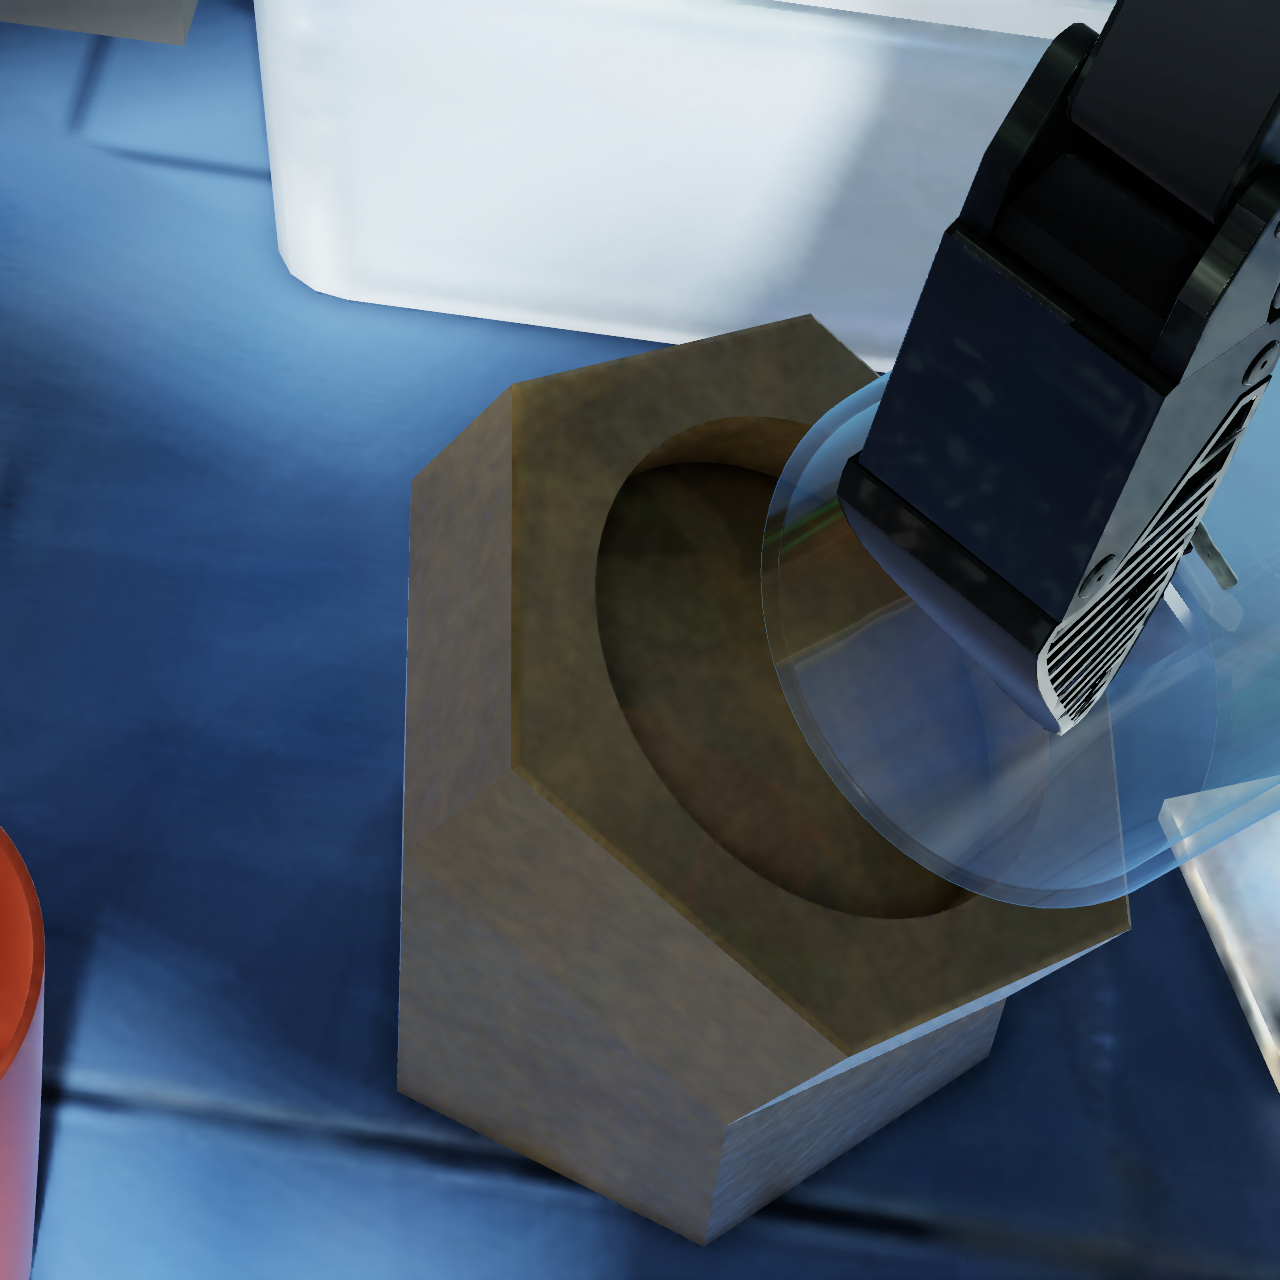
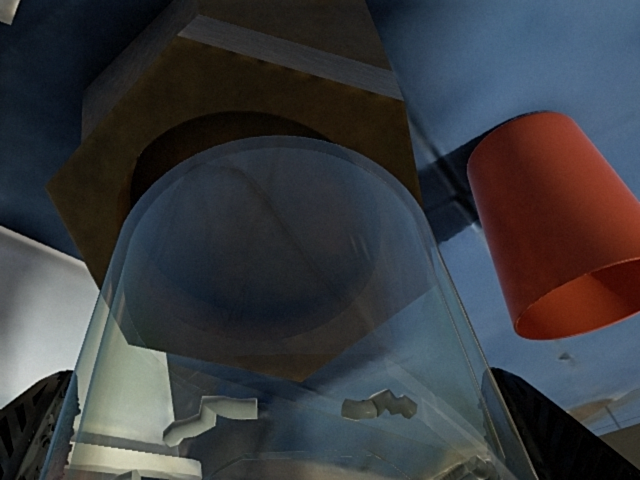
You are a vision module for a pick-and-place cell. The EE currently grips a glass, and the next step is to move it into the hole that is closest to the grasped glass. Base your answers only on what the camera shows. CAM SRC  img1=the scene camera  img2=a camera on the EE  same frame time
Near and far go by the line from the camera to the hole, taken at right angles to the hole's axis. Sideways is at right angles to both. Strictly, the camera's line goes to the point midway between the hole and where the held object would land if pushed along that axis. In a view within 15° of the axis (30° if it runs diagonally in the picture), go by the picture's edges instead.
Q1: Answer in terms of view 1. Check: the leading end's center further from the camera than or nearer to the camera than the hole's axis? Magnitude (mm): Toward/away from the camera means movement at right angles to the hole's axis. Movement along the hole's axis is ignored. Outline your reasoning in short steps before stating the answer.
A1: View 1: leading end at (1003, 635), hole at (830, 660)
View 2: leading end at (279, 290), hole at (249, 238)
Let g be the gap along the axis, d the offset away from view 1's camera, and s the offset downward in view 1
s ≈ 10.7 mm
In view 1 it looks 20.0 mm out along the axis: 0.7 g + 0.71 d - 0.01 s = 20.0
In view 2 it looks 9.2 mm across the axis (right is positive): -0.99 d - 0.17 s = 9.2
Solving: g = 40.0 mm, d = -11.1 mm
Final answer: 11.1 mm nearer

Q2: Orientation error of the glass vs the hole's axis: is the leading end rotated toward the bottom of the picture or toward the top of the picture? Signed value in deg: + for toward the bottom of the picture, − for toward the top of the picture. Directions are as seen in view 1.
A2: -2

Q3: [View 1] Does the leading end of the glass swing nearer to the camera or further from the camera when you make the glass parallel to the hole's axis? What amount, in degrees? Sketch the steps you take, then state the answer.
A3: Leading end at (1003, 635)
50 mm back along its center line: (1247, 488)
If it were straight, that would be at (1260, 458)
The difference has a component of 26.5 px nearer to the camera
At about 5.24 px/mm, that's 26.5 / 5.24 = 5.1 mm
Its back end leans asin(5.1 / 50) = 6° that way, so its leading end points further from the camera
Final answer: 6° nearer

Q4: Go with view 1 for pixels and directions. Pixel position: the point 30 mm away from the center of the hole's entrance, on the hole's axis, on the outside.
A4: (957, 568)

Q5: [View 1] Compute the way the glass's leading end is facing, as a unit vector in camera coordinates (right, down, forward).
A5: [-0.48, 0.34, 0.81]

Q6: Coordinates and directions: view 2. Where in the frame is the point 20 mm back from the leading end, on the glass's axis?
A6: (282, 345)

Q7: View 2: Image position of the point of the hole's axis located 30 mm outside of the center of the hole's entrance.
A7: (235, 299)

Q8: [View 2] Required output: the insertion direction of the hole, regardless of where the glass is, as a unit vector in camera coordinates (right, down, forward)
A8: [0.01, -0.51, 0.86]

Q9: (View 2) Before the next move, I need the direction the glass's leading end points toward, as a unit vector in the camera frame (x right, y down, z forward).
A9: [-0.10, -0.48, 0.87]

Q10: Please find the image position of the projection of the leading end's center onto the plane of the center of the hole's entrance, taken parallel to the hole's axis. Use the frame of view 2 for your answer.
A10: (288, 209)

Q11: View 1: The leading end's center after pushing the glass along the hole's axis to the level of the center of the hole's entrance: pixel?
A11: (828, 755)

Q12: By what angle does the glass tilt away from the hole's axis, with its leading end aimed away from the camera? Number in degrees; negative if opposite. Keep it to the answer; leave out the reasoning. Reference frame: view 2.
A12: 3

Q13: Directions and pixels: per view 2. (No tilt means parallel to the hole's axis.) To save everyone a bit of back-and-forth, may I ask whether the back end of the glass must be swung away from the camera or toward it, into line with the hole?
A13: Away
